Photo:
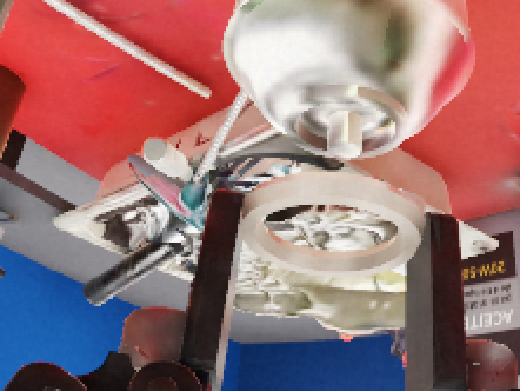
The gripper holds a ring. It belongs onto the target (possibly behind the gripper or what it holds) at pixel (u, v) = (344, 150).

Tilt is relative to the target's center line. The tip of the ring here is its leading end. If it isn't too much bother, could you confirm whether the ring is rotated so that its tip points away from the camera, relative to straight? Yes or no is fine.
Yes
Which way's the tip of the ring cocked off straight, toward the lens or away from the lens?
Away
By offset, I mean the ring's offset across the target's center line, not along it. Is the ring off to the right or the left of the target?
It's off to the left.
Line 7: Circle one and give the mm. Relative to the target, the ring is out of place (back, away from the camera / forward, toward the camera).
Forward, toward the camera, 2.5 mm
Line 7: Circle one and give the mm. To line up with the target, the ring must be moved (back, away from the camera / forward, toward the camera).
Back, away from the camera, 2.5 mm
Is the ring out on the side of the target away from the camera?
No
